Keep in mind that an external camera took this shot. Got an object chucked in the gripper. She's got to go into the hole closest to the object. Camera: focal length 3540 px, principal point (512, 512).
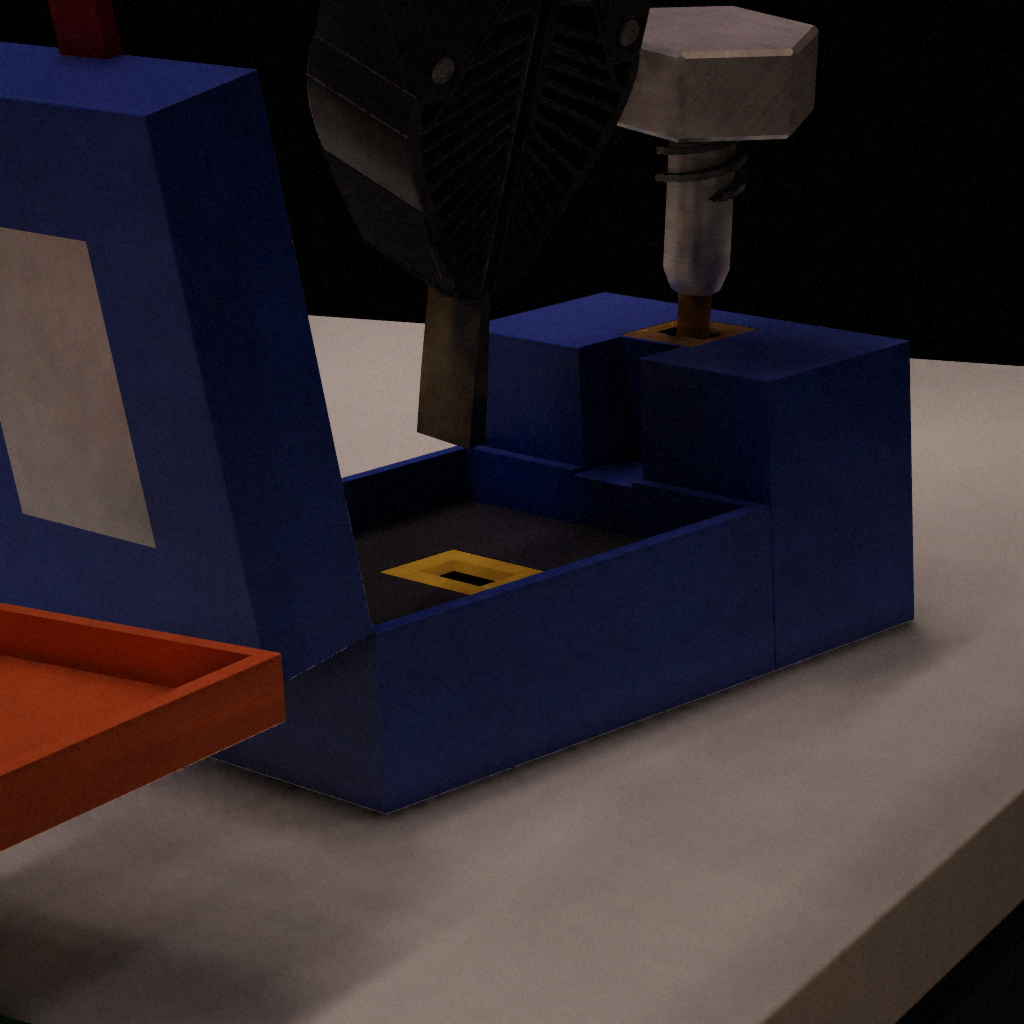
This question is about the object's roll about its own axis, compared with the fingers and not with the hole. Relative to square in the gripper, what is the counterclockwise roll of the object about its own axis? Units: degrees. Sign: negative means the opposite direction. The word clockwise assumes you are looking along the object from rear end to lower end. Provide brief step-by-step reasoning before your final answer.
Across its lower end, its midline runs from (424, 429) to (477, 446)
Square in the fingers, that would run from (428, 428) to (473, 447)
So it's rolled about 9° counterclockwise
Answer: 9

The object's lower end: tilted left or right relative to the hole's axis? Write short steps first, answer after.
Lower end at (450, 437)
20 mm back along its center line: (457, 327)
If it were straight, that would be at (444, 323)
The difference has a component of 12.2 px right
At about 5.9 px/mm, that's 12.2 / 5.9 = 2.1 mm
Its rear end leans asin(2.1 / 20) = 6° that way, so its lower end points left
Answer: left

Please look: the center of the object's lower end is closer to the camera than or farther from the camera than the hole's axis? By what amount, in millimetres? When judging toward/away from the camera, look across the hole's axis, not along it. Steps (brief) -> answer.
Lower end at (450, 437), hole at (466, 572)
Gap along the axis ≈ 24.5 mm
Pushed straight in, it lands at (458, 575)
Its miss has a component of 2.0 px closer to the camera
Scale that way ≈ 1.61 px/mm
Offset = 2.0 / 1.61 = 1.2 mm
Answer: closer, 1.2 mm

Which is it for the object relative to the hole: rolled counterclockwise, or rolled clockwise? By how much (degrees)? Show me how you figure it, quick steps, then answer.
Across its lower end, its midline runs from (424, 429) to (477, 446)
Matched to the hole, that would run from (428, 428) to (473, 447)
So it's rolled about 9° counterclockwise
Answer: counterclockwise, 9 degrees

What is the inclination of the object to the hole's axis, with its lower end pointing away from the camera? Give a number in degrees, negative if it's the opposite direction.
7

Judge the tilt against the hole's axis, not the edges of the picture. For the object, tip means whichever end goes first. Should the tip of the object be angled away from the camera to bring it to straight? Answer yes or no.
no

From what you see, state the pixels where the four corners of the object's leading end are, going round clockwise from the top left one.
(416, 432), (432, 426), (484, 443), (469, 449)

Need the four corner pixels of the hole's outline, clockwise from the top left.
(421, 570), (454, 560), (512, 574), (479, 585)

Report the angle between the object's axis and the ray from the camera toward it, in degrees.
69 degrees

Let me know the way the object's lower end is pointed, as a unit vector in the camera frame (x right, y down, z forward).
[-0.06, 0.92, 0.38]
